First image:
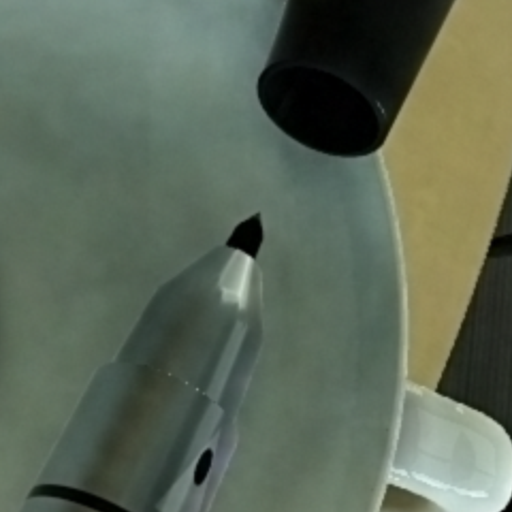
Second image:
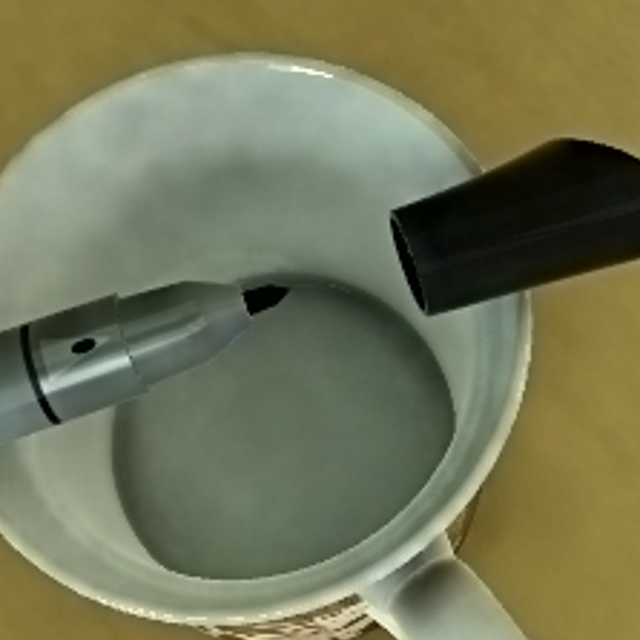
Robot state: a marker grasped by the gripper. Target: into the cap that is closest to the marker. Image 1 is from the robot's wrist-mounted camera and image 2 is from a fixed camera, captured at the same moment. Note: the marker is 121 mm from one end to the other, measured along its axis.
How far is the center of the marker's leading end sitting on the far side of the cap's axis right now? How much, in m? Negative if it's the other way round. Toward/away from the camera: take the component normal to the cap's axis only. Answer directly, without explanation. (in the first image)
-0.002
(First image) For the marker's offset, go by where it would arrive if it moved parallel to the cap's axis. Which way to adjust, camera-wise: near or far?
Far.
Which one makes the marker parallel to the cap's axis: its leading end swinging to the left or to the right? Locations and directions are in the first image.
Right
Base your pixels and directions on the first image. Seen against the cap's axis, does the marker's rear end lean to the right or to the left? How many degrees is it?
Right, 2 degrees
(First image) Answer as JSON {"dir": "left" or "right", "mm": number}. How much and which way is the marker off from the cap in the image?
{"dir": "left", "mm": 1}
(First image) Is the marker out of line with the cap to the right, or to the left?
left
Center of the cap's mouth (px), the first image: [321, 110]
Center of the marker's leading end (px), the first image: [260, 211]
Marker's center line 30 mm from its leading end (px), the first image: [136, 466]
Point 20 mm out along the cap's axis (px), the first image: [250, 246]
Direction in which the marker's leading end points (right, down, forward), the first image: [0.37, -0.67, 0.64]
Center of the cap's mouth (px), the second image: [408, 264]
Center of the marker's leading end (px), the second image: [292, 288]
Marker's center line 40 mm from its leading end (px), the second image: [26, 379]
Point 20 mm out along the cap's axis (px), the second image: [273, 307]
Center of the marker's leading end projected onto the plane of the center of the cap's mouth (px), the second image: [404, 252]
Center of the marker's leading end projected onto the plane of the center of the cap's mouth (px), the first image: [319, 99]
